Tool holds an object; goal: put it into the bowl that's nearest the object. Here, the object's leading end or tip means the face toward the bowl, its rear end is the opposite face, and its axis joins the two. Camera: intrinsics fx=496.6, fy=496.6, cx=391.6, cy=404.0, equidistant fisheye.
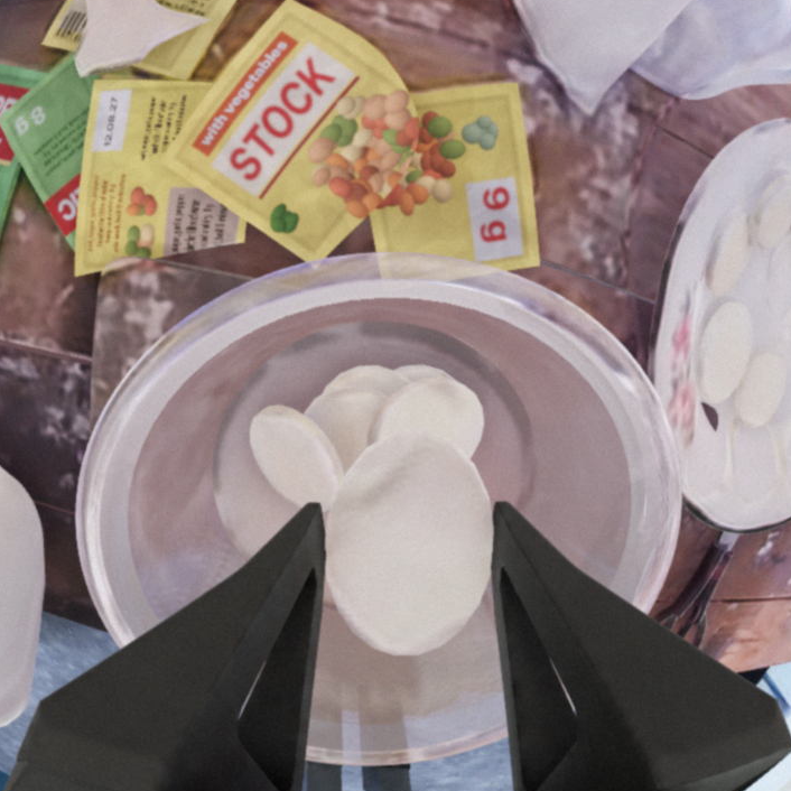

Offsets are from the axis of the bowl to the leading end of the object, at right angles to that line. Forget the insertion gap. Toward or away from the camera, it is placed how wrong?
Too much toward the camera
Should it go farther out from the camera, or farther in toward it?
Farther out from the camera, 20.7 mm.
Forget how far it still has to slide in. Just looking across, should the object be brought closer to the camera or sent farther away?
farther away
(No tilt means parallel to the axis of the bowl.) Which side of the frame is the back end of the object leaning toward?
Left
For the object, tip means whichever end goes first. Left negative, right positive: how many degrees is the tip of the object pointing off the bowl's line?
10°
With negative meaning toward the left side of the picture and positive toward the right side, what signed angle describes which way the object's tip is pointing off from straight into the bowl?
+10°
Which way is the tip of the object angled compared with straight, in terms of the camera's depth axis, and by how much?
Away from the camera, 6°
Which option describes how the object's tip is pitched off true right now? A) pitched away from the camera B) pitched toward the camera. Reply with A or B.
A
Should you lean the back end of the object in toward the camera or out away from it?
away
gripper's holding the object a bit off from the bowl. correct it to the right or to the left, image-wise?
to the left
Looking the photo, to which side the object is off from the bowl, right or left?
Right
